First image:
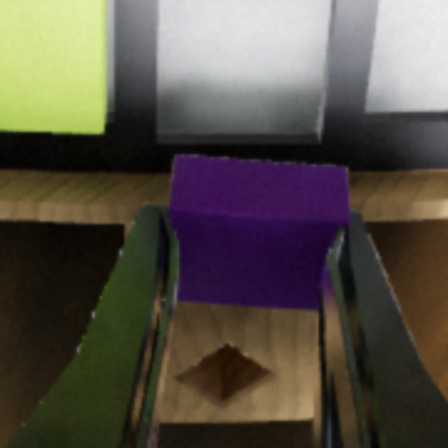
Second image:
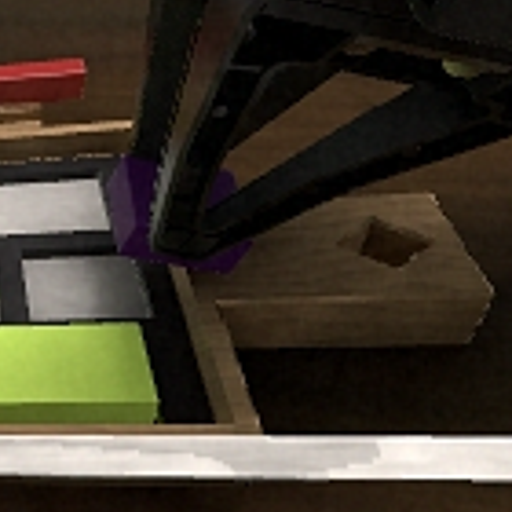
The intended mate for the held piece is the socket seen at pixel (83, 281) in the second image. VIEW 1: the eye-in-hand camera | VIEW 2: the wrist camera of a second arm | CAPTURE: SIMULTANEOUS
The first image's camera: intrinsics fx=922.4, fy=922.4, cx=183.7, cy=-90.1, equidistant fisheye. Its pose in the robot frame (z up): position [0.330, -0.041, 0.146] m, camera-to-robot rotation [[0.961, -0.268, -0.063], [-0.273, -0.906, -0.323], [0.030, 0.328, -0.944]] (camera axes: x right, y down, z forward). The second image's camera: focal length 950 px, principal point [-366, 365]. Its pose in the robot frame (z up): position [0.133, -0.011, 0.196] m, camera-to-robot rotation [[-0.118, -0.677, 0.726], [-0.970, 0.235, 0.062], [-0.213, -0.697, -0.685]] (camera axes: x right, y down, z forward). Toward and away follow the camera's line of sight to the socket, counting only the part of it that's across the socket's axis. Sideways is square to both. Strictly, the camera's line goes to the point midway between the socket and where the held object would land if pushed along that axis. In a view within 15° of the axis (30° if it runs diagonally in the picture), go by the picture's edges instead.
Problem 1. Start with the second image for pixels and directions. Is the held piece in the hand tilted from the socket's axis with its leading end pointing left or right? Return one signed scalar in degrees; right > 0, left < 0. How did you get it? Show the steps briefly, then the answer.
Leading end at [165, 228]
10 mm back along its center line: [184, 199]
If it were straight, that would be at [172, 196]
The difference has a component of 13.3 px right
At about 4.57 px/mm, that's 13.3 / 4.57 = 2.9 mm
Its tail end leans asin(2.9 / 10) = 17° that way, so its leading end points left
Answer: -17
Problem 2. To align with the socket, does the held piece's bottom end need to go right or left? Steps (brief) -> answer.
Leading end at [165, 228], socket at [83, 281]
Gap along the axis ≈ 15.8 mm
Pushed straight in, it lands at [155, 275]
Its miss has a component of 69.3 px right
Scale that way ≈ 4.12 px/mm
Offset = 69.3 / 4.12 = 16.8 mm
Answer: Left
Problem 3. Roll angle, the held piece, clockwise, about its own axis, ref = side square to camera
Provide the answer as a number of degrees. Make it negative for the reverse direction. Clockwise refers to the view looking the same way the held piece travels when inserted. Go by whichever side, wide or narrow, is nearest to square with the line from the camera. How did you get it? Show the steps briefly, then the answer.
Across its leading end, its midline runs from [111, 219] to [219, 237]
Square to the camera, that would run from [114, 204] to [217, 254]
So it's rolled about 28° counterclockwise
Answer: -28
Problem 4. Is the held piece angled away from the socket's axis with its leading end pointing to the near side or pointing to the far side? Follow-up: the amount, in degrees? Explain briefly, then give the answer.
Leading end at [165, 228]
10 mm back along its center line: [184, 199]
If it were straight, that would be at [172, 196]
The difference has a component of 0.7 px to the near side
At about 2.42 px/mm, that's 0.7 / 2.42 = 0.3 mm
Its tail end leans asin(0.3 / 10) = 2° that way, so its leading end points to the far side
Answer: 2° to the far side
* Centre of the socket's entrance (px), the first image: [243, 72]
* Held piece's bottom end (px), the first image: [253, 210]
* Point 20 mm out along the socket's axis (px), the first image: [255, 135]
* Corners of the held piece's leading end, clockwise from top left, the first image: [174, 151], [348, 164], [321, 259], [168, 248]
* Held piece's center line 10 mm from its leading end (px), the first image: [251, 259]
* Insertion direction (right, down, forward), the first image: [-0.03, -0.33, 0.94]
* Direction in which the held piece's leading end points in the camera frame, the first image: [0.08, -0.57, 0.82]
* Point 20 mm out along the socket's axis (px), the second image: [92, 222]
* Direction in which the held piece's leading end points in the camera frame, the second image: [-0.04, 0.60, 0.80]
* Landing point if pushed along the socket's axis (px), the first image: [245, 157]
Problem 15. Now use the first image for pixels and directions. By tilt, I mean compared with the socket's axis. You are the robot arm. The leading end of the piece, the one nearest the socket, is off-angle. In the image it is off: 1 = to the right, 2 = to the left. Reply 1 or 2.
1
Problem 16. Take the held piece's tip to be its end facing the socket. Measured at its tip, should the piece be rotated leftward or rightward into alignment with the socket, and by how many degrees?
Leftward, 9°
